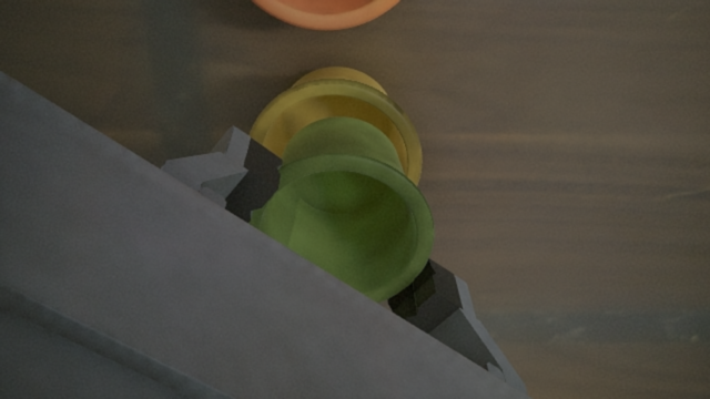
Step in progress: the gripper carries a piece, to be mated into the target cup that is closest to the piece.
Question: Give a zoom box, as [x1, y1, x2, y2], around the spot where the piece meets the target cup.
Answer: [250, 10, 540, 300]
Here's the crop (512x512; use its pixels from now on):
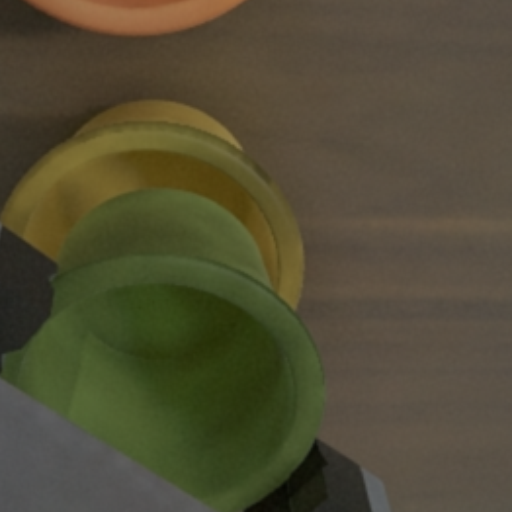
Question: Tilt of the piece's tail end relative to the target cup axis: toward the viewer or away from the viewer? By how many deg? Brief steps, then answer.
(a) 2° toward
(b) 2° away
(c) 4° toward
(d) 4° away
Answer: If it were straight, the piece would be seen about 26° from end-on
It's seen about 30° from end-on
Its tail end leans 30 - 26 = 4° away from the viewer, so its leading end points toward the viewer
Final answer: d
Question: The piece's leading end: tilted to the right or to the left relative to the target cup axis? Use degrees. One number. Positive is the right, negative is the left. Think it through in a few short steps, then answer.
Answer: Leading end at [159, 279]
30 mm back along its center line: [157, 377]
If it were straight, that would be at [154, 365]
The difference has a component of 3.5 px to the right
At about 6.54 px/mm, that's 3.5 / 6.54 = 0.5 mm
Its tail end leans asin(0.5 / 30) = 1° that way, so its leading end points to the left
Final answer: -1
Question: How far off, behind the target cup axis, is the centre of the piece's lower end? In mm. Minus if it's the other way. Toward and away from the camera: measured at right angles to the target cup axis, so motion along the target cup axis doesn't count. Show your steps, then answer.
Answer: Leading end at [159, 279], target cup at [148, 275]
Gap along the axis ≈ 3.3 mm
Pushed straight in, it lands at [160, 271]
Its miss has a component of 5.0 px toward the viewer
Scale that way ≈ 5.05 px/mm
Offset = 5.0 / 5.05 = 1.0 mm
Final answer: -1.0
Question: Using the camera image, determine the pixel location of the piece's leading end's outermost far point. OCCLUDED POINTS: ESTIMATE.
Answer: [153, 365]
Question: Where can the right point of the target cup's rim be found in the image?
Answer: [278, 285]
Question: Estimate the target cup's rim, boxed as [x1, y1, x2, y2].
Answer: [18, 151, 279, 387]
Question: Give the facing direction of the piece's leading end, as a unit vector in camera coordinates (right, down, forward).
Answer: [-0.01, -0.54, 0.84]
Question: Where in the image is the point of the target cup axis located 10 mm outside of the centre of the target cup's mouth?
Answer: [146, 300]
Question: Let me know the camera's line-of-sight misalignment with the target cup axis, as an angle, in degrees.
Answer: 26°
